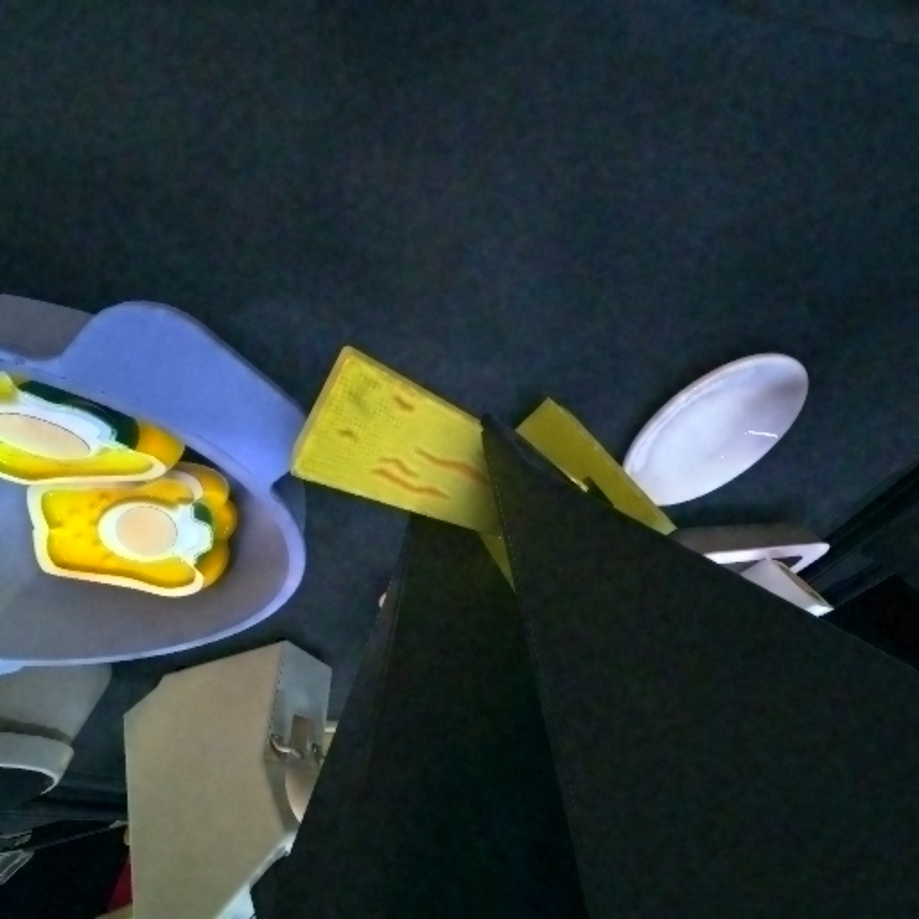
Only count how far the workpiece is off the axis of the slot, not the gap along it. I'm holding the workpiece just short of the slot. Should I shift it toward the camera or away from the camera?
I should shift it toward the camera.

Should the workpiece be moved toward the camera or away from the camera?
toward the camera

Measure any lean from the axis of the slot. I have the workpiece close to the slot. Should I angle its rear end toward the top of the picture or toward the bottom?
Bottom

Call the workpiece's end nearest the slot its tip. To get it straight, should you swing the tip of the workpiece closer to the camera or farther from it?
farther

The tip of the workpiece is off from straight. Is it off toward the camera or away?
toward

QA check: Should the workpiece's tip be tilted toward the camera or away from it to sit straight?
The tip should be tilted 10.1° away from the camera.

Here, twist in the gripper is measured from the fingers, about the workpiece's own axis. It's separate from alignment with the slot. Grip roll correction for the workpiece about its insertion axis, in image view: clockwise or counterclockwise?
clockwise

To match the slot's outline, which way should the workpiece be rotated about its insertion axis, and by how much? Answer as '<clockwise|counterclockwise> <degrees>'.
clockwise 14.3
